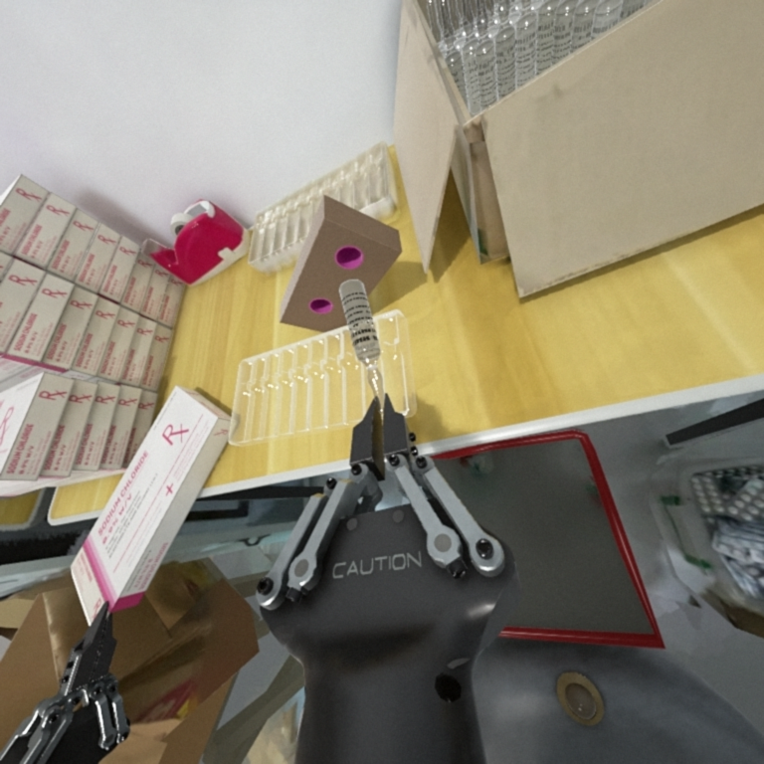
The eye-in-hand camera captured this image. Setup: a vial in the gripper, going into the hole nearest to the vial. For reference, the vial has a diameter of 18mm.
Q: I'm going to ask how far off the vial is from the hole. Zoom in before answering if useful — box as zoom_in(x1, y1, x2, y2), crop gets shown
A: zoom_in(240, 220, 420, 400)
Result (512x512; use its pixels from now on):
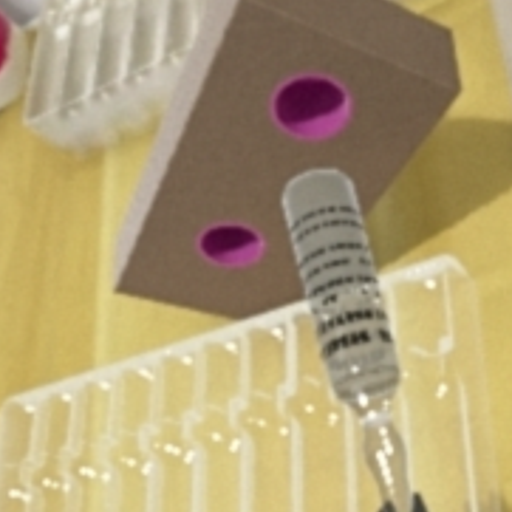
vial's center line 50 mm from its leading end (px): (364, 374)
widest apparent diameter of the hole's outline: 73 px
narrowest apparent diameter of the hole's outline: 59 px
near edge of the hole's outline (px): (309, 77)
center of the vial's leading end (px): (316, 187)
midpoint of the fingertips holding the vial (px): (406, 497)

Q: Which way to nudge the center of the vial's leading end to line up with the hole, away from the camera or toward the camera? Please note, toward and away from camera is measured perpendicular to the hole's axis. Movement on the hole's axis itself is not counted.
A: toward

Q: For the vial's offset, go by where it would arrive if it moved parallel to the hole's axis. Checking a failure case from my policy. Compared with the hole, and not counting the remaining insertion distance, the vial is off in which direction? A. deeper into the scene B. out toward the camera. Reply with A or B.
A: A
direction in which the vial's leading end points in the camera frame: [-0.25, -0.95, 0.17]
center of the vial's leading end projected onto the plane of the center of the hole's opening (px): (311, 116)
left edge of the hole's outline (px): (274, 109)

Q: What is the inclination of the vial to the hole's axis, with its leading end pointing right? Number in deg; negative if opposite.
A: -10

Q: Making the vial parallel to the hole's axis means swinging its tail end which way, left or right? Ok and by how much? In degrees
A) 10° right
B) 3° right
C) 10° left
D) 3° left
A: C
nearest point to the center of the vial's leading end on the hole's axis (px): (316, 179)

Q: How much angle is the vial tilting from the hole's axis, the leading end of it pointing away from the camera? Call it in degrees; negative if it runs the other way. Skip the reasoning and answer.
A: -13

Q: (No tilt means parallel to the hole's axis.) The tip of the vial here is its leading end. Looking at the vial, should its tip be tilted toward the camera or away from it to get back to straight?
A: away
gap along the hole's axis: 24 mm
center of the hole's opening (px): (311, 108)
